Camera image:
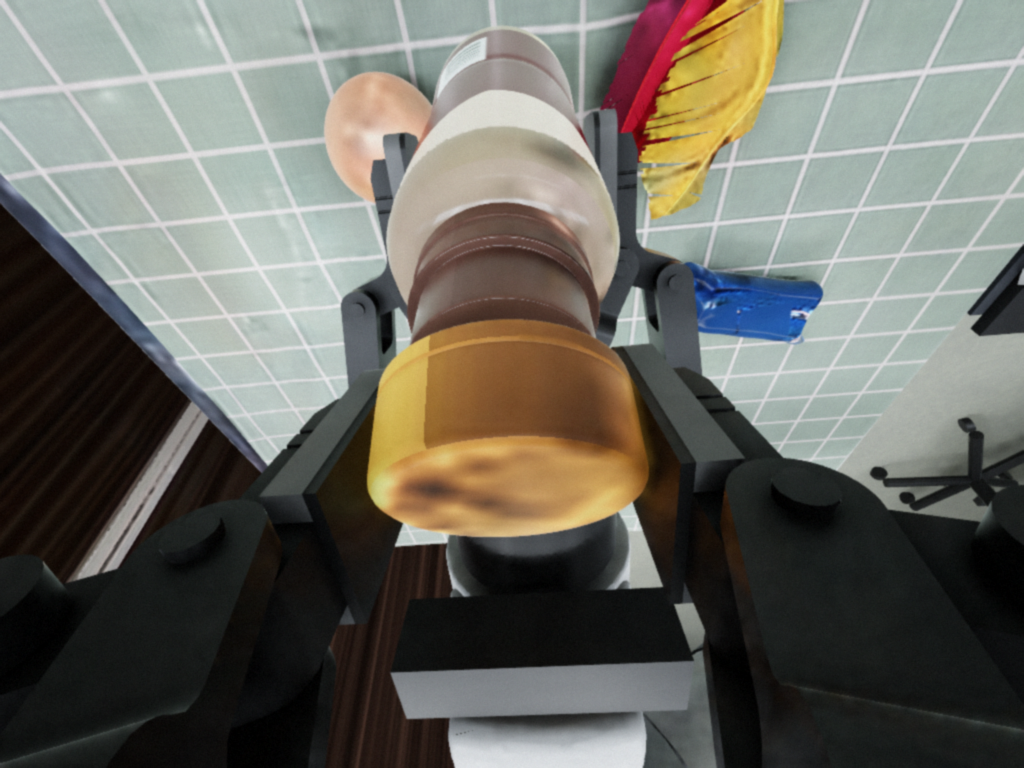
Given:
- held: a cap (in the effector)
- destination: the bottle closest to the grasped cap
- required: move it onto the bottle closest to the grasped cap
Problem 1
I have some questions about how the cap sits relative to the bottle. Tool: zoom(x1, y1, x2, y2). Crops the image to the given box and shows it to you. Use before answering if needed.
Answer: zoom(290, 180, 660, 550)
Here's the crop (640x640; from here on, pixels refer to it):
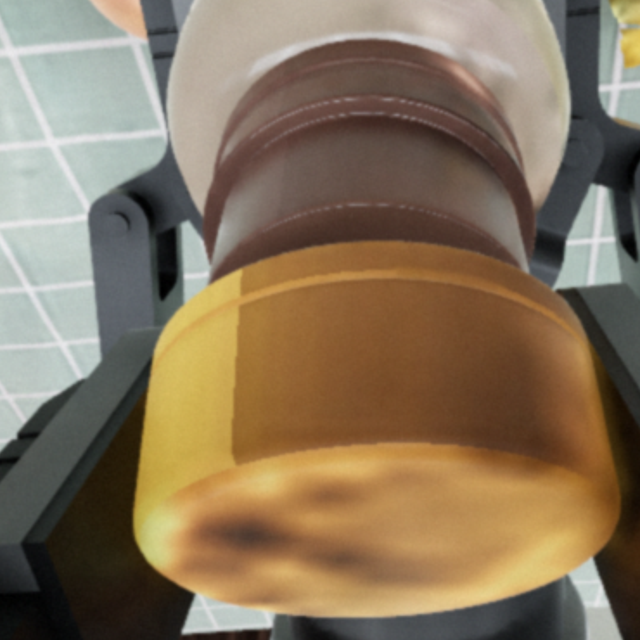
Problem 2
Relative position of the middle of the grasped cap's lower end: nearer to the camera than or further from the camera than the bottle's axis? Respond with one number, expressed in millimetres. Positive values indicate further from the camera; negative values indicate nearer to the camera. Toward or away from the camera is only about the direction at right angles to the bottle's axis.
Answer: -2.2
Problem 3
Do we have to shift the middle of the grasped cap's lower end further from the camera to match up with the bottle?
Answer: Yes
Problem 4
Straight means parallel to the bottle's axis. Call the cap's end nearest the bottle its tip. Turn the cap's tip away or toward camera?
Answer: away
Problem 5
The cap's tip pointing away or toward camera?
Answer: toward
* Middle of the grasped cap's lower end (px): [372, 384]
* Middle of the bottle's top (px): [369, 341]
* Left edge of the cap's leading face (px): [159, 392]
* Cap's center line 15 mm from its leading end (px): [379, 539]
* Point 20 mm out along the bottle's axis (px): [372, 510]
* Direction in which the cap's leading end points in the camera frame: [-0.05, -0.82, 0.56]
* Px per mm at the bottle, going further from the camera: 6.8
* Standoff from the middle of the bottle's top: 7.8 mm
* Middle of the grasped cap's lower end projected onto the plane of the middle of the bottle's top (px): [371, 326]
